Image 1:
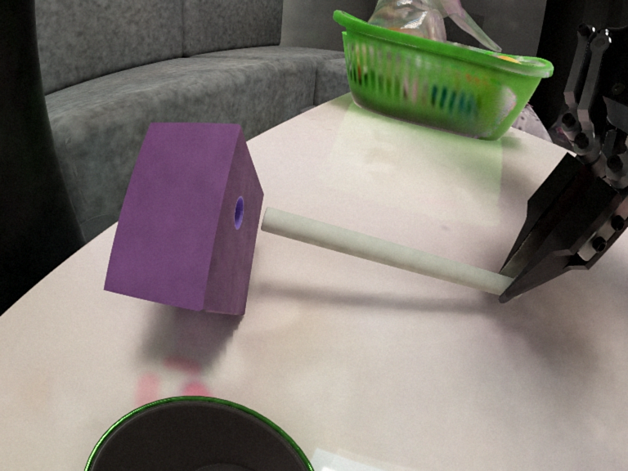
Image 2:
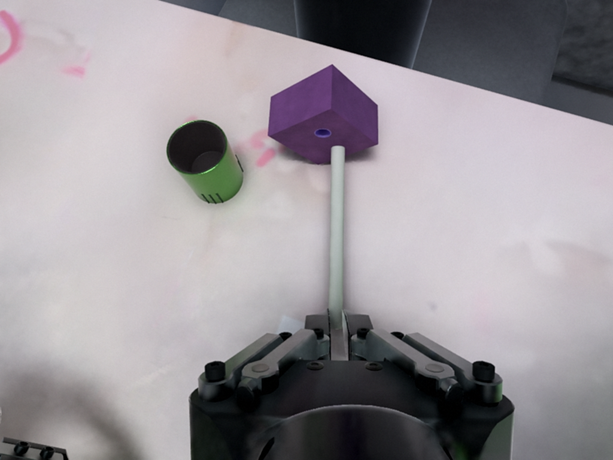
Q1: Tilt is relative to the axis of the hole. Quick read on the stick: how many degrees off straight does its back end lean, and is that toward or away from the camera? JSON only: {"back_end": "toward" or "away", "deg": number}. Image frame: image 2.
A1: {"back_end": "away", "deg": 12}
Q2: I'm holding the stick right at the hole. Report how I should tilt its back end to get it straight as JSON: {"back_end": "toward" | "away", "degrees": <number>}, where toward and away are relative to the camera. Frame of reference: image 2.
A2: {"back_end": "toward", "degrees": 12}
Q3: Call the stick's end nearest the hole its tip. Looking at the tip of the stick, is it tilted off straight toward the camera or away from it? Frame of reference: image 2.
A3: Toward
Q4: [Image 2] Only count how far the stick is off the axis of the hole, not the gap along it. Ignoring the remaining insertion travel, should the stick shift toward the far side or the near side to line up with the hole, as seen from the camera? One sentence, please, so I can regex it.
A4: It should shift toward the near side.
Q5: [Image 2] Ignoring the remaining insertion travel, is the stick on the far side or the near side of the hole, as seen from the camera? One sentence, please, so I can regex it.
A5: It is on the far side.
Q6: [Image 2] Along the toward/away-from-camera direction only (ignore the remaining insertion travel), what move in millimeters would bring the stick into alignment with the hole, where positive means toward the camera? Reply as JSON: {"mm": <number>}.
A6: {"mm": 7}
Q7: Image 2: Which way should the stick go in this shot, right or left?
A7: It should go left.
